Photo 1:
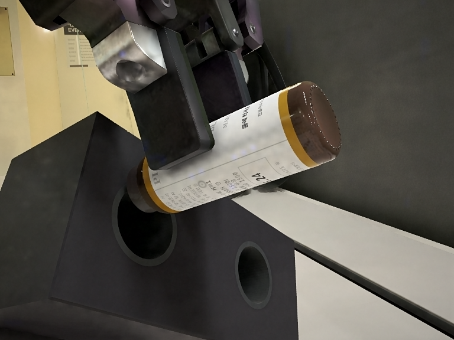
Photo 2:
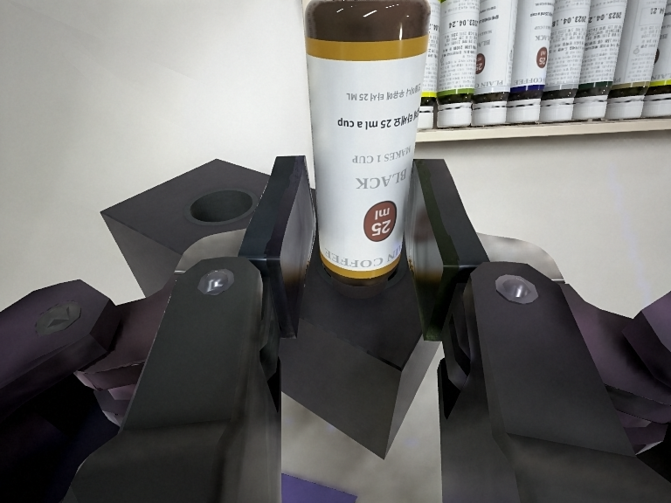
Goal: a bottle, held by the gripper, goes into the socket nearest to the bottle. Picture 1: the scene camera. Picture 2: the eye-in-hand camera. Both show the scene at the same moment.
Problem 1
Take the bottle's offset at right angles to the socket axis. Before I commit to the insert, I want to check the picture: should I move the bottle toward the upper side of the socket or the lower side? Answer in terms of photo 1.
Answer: Move it toward the lower side in the picture.

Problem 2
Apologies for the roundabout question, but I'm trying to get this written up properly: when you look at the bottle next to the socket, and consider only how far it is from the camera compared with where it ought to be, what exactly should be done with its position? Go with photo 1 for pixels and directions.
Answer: Move it closer to the camera

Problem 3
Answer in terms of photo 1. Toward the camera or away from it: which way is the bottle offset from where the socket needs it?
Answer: Away

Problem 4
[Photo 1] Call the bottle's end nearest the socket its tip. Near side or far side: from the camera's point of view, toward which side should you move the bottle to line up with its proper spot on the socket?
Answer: Near side
